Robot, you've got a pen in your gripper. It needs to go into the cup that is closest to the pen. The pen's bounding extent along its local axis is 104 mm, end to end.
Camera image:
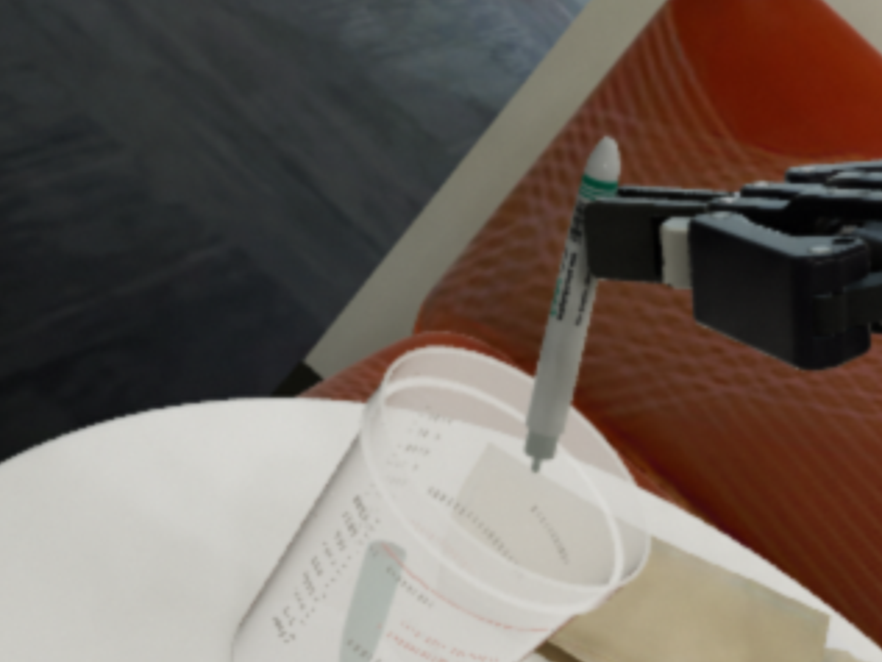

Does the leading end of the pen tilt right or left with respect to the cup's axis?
right
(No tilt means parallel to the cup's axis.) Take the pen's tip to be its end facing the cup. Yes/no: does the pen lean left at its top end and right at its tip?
yes
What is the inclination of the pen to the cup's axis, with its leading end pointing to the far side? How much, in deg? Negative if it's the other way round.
-1.1
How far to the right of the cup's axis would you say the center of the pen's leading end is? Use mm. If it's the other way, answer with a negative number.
4
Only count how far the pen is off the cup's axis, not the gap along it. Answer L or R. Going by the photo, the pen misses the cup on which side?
R
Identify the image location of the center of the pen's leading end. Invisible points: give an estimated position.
(534, 472)
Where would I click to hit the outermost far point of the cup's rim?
(572, 408)
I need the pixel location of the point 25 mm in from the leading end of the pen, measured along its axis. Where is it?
(551, 397)
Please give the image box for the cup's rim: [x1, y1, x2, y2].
[386, 349, 647, 584]
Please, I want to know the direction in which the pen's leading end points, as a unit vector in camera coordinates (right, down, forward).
[-0.27, 0.87, 0.42]
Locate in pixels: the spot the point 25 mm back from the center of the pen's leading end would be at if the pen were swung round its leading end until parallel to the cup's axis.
(584, 416)
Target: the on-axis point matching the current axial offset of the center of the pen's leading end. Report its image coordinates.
(523, 463)
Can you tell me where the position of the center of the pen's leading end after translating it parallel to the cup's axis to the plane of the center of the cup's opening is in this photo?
(533, 473)
